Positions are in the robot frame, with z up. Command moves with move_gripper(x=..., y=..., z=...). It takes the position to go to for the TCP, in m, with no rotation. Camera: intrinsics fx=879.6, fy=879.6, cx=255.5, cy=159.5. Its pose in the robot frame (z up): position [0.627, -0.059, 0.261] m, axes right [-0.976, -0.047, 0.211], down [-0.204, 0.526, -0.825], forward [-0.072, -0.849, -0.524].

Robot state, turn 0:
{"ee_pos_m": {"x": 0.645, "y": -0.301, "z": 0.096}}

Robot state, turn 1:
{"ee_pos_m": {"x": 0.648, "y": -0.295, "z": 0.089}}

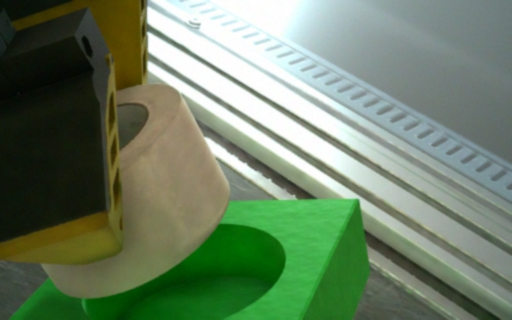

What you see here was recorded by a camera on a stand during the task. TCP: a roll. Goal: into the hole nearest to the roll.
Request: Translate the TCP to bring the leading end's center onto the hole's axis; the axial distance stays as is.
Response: move_gripper(x=0.636, y=-0.283, z=0.096)
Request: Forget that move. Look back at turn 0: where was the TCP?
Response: {"x": 0.645, "y": -0.301, "z": 0.096}
